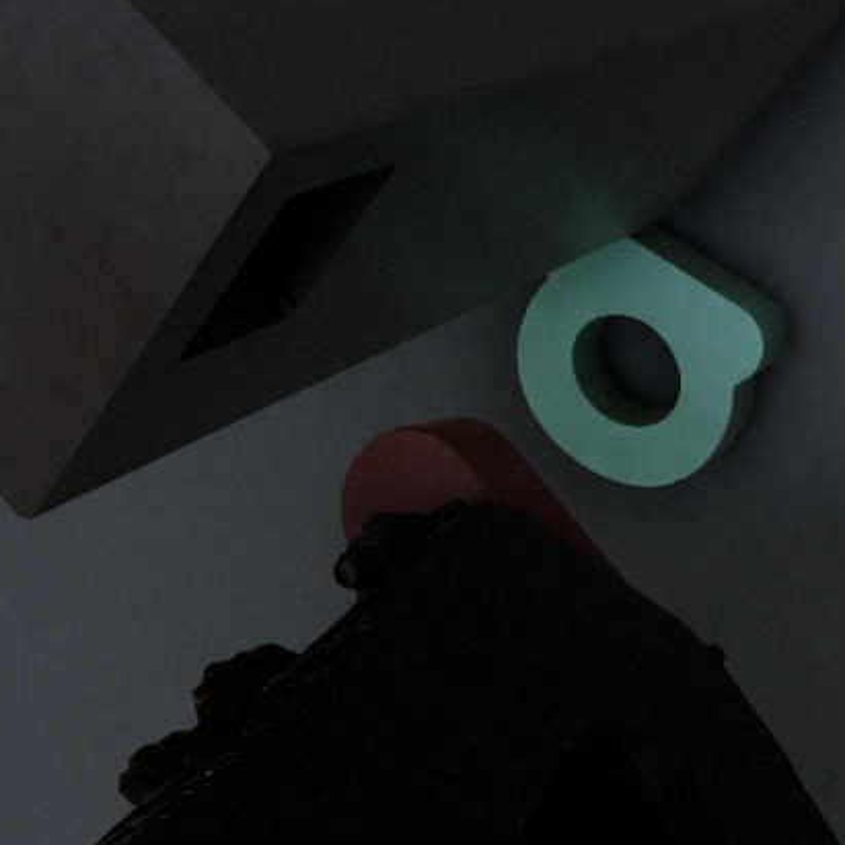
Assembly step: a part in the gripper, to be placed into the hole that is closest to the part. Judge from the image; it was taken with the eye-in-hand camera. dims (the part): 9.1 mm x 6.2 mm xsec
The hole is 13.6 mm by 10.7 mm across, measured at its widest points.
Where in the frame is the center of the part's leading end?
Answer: (389, 442)

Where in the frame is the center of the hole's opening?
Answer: (288, 262)

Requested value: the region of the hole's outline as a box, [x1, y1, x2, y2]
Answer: [173, 160, 401, 365]

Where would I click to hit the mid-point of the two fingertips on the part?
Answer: (515, 636)

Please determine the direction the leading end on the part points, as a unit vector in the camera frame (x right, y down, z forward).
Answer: [-0.60, -0.72, 0.35]

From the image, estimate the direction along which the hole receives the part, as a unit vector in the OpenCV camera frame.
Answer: [-0.67, -0.70, 0.25]

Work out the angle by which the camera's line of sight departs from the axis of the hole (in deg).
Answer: 73

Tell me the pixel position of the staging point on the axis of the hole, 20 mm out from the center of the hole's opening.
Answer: (530, 524)

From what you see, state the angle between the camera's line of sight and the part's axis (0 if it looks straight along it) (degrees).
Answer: 73

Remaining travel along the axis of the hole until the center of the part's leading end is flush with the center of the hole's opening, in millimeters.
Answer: 11.5 mm

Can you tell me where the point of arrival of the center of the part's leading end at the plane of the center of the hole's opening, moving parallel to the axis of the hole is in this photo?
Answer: (254, 293)

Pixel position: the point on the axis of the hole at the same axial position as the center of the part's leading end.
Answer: (424, 410)

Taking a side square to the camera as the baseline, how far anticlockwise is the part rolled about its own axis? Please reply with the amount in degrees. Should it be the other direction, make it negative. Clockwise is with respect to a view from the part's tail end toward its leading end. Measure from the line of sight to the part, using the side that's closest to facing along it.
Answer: 29

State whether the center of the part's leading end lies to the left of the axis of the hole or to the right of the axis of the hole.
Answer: Left

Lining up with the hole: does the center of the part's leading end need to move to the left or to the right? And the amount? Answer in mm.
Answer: 2.6 mm right

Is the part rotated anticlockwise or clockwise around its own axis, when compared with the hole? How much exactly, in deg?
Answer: 9 degrees clockwise

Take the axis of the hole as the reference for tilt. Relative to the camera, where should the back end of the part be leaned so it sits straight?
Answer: Away from the camera

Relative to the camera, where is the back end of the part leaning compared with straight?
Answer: Toward the camera

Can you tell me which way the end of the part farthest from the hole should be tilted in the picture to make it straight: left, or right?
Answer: Right

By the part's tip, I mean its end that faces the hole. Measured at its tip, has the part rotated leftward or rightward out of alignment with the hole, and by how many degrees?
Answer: Rightward, 4°

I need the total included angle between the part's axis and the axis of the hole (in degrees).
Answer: 7
